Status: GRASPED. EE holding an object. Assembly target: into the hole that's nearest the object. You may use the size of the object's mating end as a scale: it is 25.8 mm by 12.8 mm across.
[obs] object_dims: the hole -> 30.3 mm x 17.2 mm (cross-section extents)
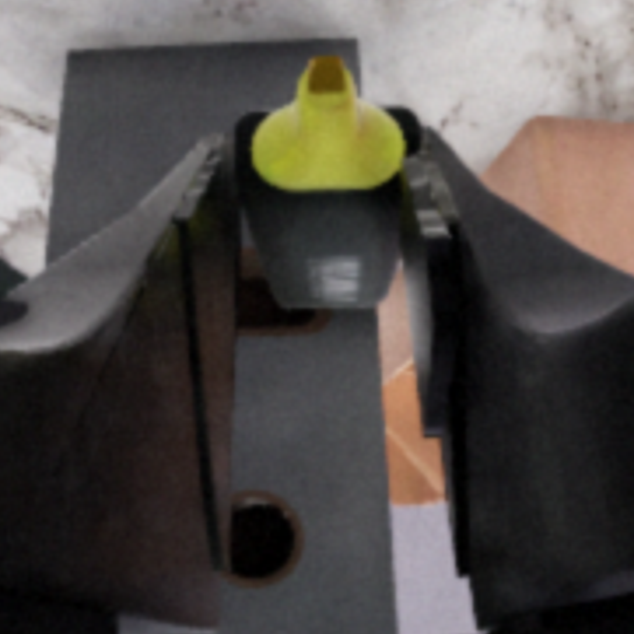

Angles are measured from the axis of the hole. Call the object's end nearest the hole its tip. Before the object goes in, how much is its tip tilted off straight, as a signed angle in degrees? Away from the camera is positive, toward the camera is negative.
+3°

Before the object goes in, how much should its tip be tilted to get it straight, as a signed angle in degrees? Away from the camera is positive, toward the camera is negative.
-3°

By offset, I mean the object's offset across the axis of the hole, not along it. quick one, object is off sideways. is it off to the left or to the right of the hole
to the right

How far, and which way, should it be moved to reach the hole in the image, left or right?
18.6 mm left

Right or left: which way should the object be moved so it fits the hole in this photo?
left
